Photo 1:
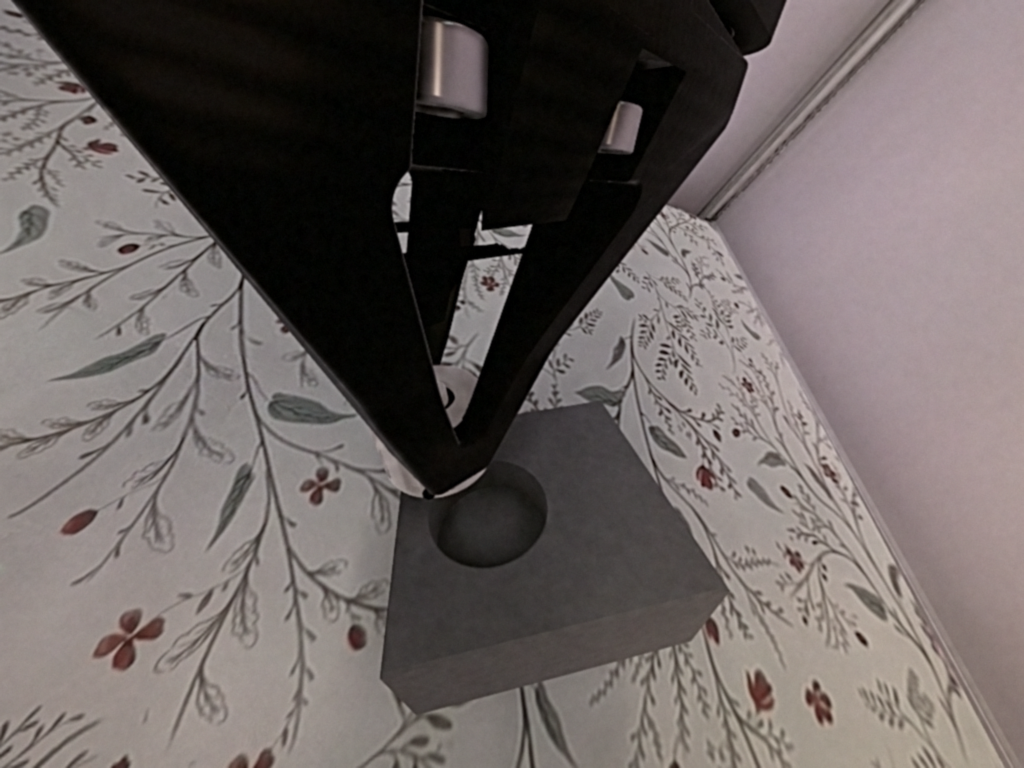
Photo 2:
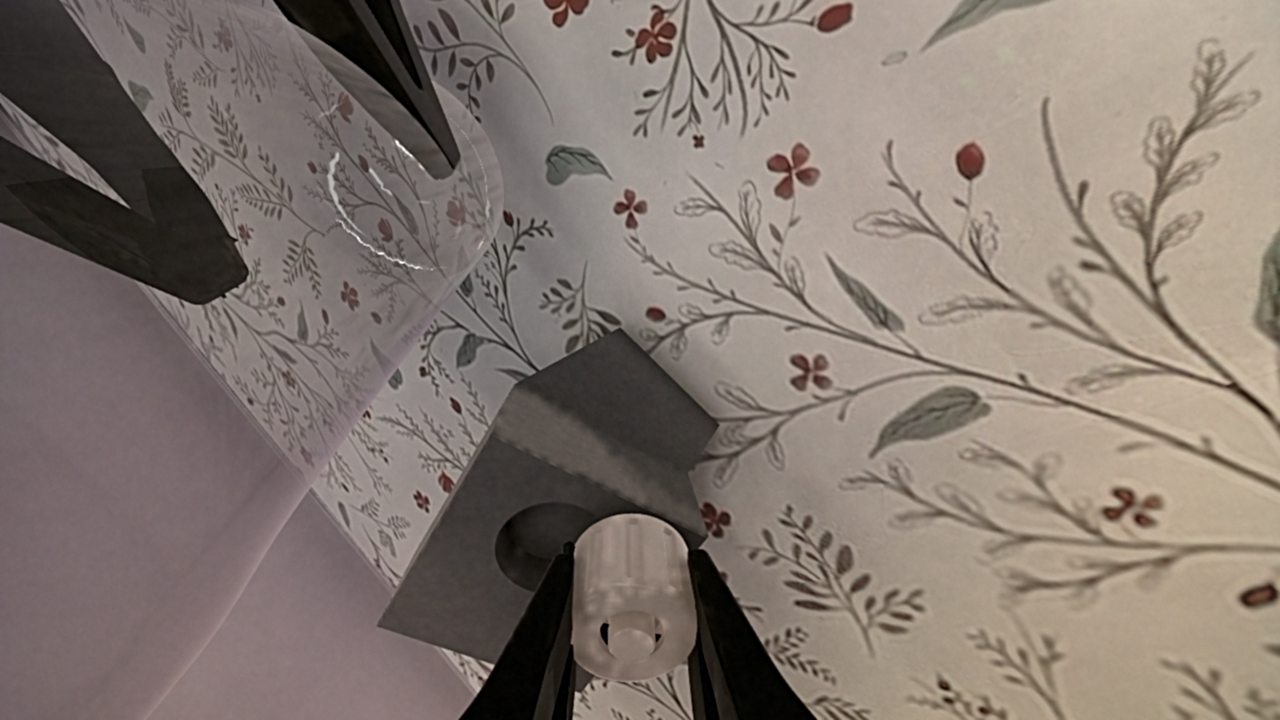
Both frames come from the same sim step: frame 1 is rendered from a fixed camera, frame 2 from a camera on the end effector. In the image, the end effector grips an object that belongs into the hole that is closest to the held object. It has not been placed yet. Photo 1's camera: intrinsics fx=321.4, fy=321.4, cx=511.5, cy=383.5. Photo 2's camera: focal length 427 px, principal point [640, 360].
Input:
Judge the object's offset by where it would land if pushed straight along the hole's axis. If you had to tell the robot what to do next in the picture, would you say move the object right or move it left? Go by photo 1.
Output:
I'd say move it right.
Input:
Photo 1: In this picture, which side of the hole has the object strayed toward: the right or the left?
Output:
It has strayed toward the left.
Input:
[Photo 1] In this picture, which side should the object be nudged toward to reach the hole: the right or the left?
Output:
It should be nudged toward the right.
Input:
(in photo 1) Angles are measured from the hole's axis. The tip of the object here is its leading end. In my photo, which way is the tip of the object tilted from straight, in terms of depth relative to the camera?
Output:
Away from the camera
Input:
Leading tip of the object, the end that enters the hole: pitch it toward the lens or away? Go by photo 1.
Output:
Toward the lens
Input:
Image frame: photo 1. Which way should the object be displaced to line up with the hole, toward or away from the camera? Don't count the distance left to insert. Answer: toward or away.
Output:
toward
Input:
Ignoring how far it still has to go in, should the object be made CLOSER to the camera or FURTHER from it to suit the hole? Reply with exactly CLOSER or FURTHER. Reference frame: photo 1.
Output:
CLOSER
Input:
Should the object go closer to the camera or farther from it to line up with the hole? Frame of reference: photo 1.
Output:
Closer
